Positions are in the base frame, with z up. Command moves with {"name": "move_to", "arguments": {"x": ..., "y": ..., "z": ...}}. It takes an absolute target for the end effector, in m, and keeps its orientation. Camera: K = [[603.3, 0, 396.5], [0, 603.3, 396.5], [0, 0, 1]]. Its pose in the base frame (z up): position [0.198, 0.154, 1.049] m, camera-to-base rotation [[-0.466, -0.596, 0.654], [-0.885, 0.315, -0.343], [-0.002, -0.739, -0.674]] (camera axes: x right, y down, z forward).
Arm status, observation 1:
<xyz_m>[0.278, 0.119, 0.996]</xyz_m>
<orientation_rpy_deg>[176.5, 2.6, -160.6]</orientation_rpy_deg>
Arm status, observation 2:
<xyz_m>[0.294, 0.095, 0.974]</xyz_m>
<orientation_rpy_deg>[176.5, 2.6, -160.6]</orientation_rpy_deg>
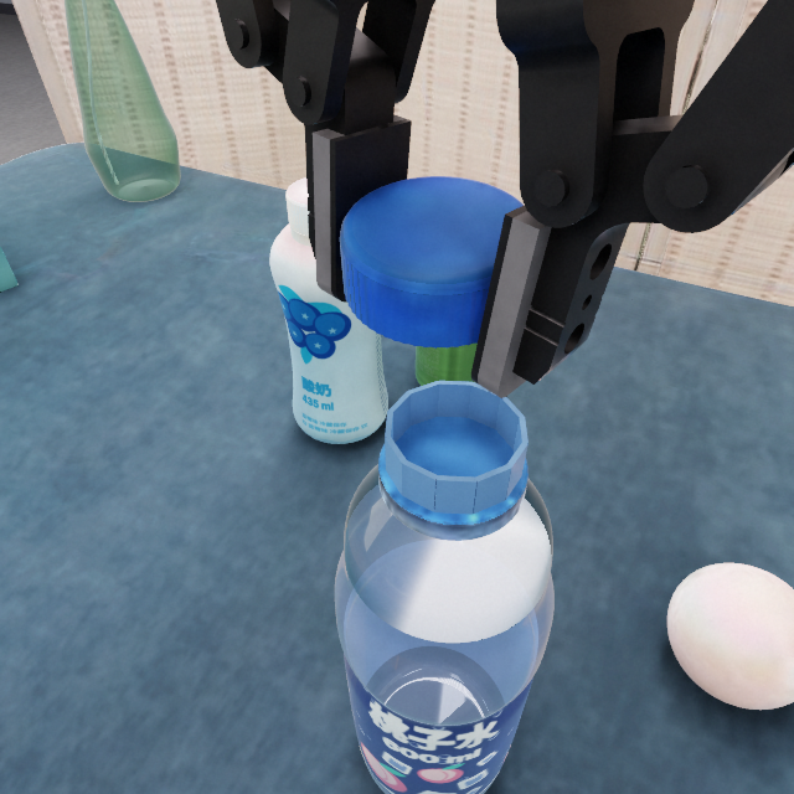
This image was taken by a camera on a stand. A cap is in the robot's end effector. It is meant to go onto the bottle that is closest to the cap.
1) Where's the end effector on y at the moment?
0.095 m
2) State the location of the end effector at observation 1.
[0.278, 0.119, 0.996]
